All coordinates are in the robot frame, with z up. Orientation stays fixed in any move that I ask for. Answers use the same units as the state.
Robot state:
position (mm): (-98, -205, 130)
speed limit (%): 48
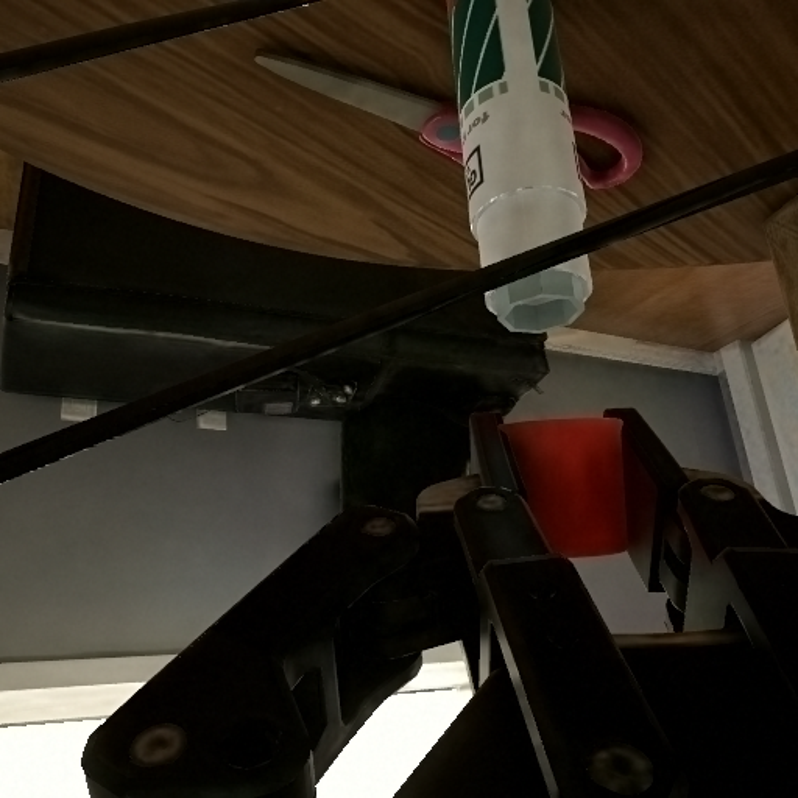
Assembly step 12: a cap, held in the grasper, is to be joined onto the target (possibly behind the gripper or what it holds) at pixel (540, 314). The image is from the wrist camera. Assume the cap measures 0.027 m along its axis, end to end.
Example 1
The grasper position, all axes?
(-98, -205, 130)
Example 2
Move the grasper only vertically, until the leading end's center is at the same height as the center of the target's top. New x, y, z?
(-98, -205, 105)
